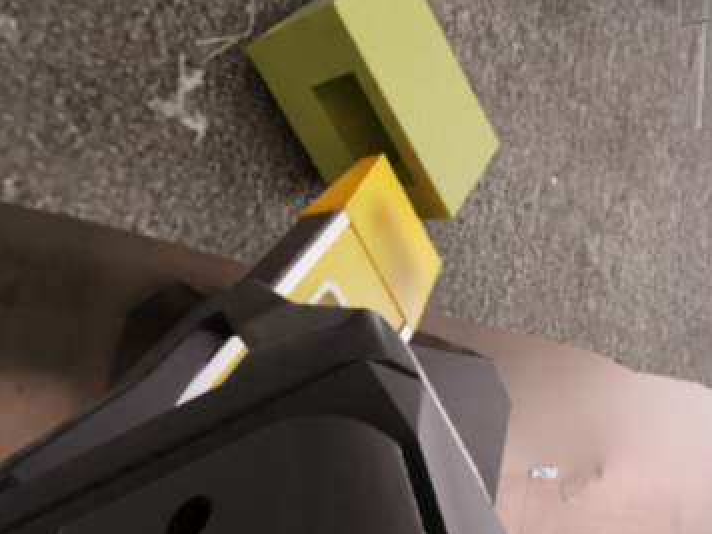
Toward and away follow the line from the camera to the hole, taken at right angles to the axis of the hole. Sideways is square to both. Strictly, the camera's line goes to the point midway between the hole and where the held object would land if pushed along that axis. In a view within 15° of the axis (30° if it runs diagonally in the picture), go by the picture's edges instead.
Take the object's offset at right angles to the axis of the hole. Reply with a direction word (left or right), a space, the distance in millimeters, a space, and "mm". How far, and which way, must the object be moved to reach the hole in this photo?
left 23.5 mm
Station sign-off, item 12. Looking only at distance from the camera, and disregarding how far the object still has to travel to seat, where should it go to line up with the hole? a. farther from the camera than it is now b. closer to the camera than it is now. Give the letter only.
b
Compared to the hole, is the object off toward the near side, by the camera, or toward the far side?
Toward the far side, 5.0 mm.
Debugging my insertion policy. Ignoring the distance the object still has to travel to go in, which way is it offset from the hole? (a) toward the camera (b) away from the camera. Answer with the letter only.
b
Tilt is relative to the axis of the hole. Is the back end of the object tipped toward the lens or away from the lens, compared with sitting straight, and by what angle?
Toward the lens, 4°
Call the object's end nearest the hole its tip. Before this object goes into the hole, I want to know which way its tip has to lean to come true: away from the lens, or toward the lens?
Toward the lens
